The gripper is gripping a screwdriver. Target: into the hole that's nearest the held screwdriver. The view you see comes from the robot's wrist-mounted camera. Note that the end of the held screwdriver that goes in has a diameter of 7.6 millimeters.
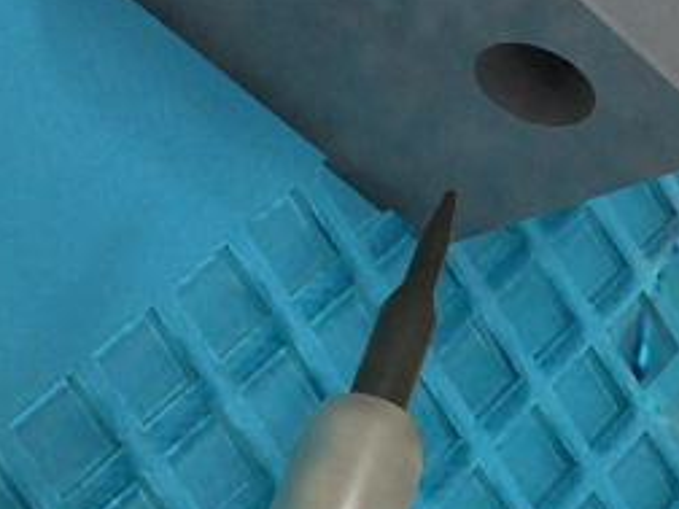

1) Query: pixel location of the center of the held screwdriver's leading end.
[451, 193]
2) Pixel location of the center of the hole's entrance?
[534, 85]
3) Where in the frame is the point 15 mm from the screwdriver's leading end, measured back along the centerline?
[384, 381]
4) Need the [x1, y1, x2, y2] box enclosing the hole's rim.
[473, 42, 595, 126]
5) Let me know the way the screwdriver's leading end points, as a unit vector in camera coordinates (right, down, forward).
[0.31, -0.76, 0.57]
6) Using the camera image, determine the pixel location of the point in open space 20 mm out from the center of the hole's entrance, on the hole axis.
[428, 332]
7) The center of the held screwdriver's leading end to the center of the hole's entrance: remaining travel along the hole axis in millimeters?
8.9 mm
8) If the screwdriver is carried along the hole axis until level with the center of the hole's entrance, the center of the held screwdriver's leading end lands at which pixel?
[497, 89]
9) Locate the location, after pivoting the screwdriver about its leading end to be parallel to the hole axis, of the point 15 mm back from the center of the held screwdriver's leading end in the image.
[367, 385]
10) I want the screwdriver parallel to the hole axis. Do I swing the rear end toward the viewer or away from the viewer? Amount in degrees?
5° away
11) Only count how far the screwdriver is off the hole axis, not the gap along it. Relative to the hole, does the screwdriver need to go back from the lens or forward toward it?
Forward toward the lens, 2.1 mm.
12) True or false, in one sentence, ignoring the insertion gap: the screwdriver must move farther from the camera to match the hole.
False, it must not move farther from the camera.
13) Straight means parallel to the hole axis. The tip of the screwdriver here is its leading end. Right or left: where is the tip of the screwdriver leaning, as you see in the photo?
left
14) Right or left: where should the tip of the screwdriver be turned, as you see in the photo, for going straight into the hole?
right
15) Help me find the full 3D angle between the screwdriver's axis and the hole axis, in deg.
6
